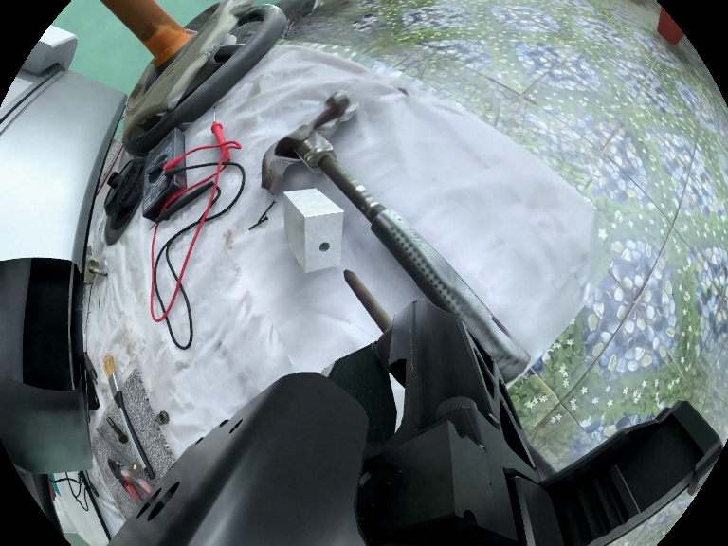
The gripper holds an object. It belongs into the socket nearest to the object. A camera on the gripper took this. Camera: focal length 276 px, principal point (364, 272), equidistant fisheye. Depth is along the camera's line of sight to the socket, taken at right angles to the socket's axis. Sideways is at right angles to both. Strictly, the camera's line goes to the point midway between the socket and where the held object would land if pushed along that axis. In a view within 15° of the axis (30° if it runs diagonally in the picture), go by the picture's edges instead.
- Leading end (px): (346, 271)
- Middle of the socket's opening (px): (324, 247)
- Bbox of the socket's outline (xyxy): [319, 242, 329, 251]
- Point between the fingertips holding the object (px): (400, 330)
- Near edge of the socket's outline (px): (321, 243)
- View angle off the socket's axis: 37°
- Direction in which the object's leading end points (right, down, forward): [-0.42, -0.49, 0.76]
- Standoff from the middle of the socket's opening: 0.0327 m
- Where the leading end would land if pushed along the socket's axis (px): (321, 242)
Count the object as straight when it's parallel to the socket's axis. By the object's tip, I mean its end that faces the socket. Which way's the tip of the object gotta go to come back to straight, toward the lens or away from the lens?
Toward
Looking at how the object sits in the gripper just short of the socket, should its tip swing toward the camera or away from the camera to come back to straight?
Its tip should swing 6° toward the camera.
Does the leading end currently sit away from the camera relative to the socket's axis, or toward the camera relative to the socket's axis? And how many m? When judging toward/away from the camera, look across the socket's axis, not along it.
Toward, 0.0038 m
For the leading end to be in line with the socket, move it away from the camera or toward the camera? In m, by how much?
Away, 0.0038 m
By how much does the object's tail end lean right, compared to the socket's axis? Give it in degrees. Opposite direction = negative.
-2
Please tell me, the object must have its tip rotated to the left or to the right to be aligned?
To the left.
